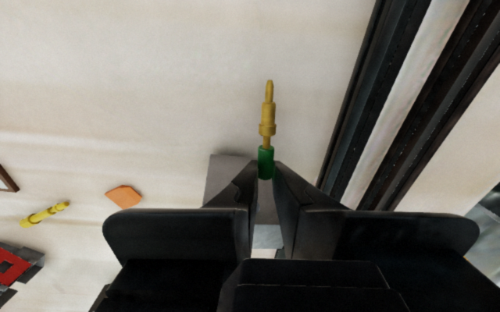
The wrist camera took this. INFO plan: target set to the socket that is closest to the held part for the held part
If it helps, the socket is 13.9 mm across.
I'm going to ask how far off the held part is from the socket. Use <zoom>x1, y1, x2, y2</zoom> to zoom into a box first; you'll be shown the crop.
<zoom>170, 100, 300, 230</zoom>
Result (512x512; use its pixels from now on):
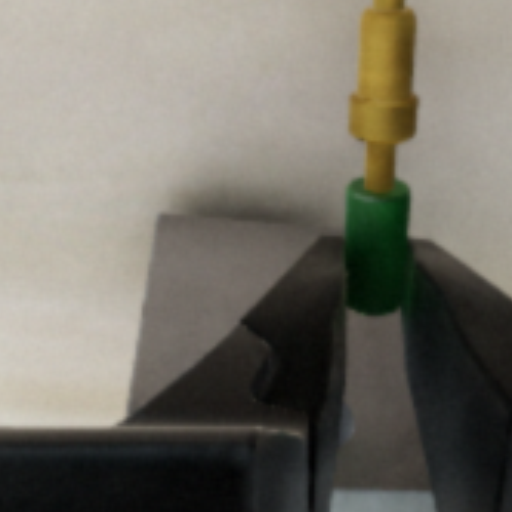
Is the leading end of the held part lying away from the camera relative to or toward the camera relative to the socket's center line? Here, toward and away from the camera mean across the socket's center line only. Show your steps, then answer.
Leading end at (372, 301), socket at (313, 417)
Gap along the axis ≈ 22.3 mm
Pushed straight in, it lands at (344, 398)
Its miss has a component of 27.0 px away from the camera
Scale that way ≈ 4.3 px/mm
Offset = 27.0 / 4.3 = 6.3 mm
Answer: away
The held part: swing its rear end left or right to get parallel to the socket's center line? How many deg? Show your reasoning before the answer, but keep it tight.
Leading end at (372, 301)
30 mm back along its center line: (382, 121)
If it were straight, that would be at (419, 133)
The difference has a component of 39.3 px left
At about 7.24 px/mm, that's 39.3 / 7.24 = 5.4 mm
Its rear end leans asin(5.4 / 30) = 10° that way, so its leading end points right
Answer: 10 deg right
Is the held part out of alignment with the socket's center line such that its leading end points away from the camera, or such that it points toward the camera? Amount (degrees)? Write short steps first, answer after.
If it were straight, the held part would be seen about 53° from end-on
It's seen about 58° from end-on
Its rear end leans 58 - 53 = 5° away from the camera, so its leading end points toward the camera
Answer: 5 deg toward
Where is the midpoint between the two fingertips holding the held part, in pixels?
(373, 273)
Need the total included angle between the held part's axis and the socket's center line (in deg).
11
